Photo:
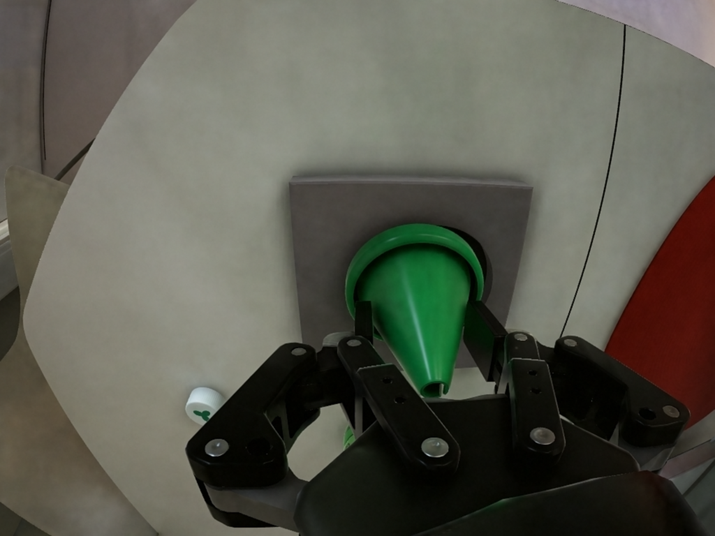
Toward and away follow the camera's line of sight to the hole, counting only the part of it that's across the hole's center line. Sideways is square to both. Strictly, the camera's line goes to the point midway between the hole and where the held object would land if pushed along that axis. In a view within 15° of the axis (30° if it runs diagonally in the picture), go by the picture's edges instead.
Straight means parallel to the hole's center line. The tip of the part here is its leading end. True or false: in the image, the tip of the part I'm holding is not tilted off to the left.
True

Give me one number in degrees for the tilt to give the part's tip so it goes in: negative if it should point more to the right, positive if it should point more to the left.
+3°

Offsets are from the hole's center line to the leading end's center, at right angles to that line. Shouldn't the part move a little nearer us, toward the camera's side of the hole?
No

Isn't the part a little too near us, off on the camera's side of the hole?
Yes

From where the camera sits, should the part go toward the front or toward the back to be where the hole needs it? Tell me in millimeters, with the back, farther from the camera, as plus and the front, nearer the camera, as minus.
+9.0 mm

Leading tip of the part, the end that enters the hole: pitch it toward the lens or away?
Away

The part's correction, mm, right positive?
8.1 mm

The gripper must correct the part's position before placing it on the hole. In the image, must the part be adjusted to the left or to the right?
To the right
